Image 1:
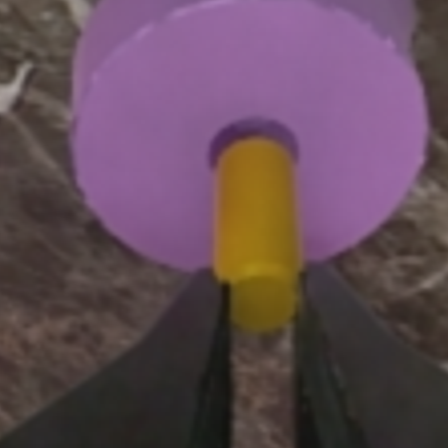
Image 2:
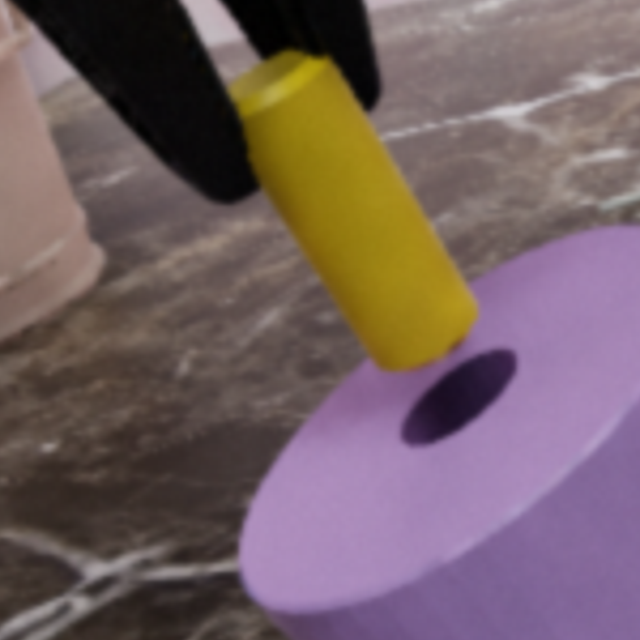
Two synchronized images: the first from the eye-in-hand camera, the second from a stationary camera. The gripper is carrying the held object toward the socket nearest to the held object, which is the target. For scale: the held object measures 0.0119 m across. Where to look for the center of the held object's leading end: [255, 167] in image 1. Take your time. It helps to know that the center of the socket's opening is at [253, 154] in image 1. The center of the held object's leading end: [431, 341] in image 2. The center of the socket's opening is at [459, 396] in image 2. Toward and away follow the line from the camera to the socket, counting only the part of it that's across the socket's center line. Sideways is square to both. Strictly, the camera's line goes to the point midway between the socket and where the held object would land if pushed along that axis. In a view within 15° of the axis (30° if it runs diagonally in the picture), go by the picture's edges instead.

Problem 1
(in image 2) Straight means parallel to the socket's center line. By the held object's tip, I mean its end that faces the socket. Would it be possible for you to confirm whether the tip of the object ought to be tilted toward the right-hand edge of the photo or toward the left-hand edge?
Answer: It ought to be tilted toward the right-hand edge.
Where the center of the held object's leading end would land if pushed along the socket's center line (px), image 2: [477, 400]
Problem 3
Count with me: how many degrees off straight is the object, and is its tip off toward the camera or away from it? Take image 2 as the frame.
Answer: 5 degrees, away from the camera.
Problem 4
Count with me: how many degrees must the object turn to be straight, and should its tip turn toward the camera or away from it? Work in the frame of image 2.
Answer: 5 degrees, toward the camera.
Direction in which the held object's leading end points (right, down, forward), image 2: [0.42, 0.80, 0.42]
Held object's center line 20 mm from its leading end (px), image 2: [331, 180]
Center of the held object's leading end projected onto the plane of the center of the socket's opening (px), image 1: [250, 134]
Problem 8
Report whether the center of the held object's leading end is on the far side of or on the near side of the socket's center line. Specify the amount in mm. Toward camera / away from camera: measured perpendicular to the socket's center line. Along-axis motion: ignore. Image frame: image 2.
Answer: 4 mm to the near side
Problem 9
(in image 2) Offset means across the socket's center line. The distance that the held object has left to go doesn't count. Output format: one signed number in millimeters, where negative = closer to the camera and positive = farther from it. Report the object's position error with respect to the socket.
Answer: -4
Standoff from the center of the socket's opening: 8 mm
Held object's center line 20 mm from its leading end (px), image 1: [258, 247]
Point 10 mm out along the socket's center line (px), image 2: [403, 325]
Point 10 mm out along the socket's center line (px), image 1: [260, 195]
